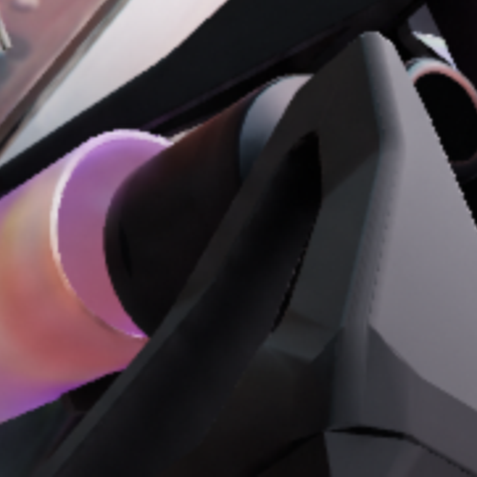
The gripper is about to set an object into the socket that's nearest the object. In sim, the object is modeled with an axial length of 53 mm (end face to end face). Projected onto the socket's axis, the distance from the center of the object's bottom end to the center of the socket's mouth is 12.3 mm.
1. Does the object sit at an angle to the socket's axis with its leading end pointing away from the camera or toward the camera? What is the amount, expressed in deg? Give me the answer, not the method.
2 degrees toward
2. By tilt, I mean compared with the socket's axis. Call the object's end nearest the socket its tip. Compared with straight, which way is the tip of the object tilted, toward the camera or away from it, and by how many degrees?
Toward the camera, 2°
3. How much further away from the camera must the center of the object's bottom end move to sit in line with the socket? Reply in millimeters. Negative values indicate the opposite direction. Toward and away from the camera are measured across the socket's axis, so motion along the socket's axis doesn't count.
3.4
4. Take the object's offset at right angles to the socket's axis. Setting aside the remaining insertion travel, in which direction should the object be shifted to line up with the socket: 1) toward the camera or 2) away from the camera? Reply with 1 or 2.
2
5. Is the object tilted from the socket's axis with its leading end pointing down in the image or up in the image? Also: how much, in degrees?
1 degree down
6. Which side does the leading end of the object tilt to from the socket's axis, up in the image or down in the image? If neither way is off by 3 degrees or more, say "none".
none
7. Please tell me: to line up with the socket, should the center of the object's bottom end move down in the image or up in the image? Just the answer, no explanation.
Up
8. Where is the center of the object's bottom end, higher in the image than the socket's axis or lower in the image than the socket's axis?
Lower
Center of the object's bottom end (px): [189, 255]
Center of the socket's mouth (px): [146, 235]
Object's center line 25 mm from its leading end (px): [299, 196]
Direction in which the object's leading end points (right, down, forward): [-0.58, 0.47, 0.67]
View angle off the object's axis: 37 degrees
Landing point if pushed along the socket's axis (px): [143, 278]
